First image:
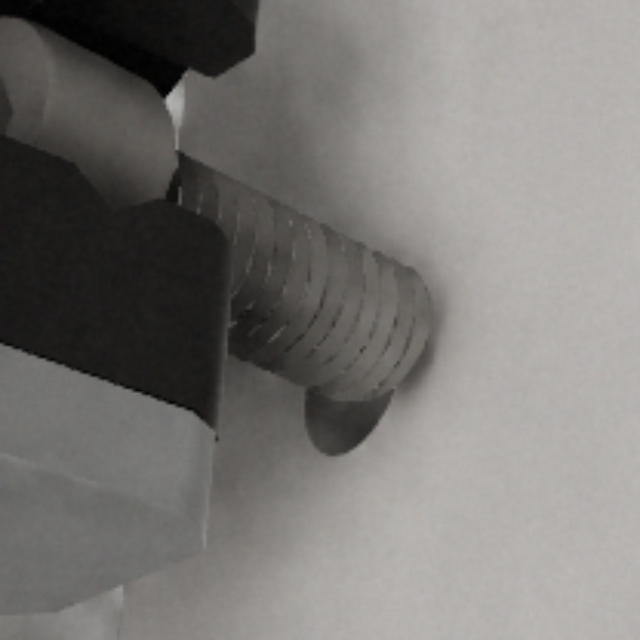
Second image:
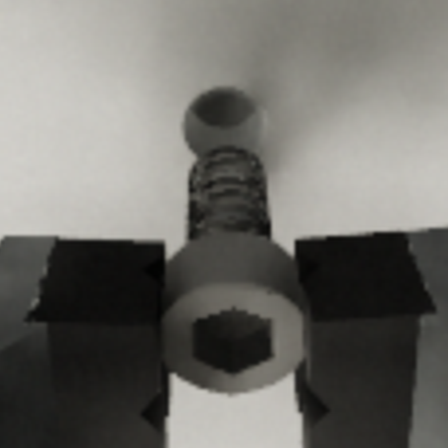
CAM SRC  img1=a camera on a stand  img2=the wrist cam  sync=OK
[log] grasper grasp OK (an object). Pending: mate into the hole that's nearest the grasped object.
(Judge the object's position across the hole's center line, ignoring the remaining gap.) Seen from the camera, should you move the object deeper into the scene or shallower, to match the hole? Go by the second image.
Shallower
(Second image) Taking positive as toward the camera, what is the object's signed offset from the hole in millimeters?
-5.1 mm
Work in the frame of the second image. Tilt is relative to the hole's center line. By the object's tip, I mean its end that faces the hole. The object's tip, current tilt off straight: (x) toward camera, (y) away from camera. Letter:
x
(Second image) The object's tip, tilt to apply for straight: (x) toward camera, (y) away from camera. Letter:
y
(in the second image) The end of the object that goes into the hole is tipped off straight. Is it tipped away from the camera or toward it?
toward
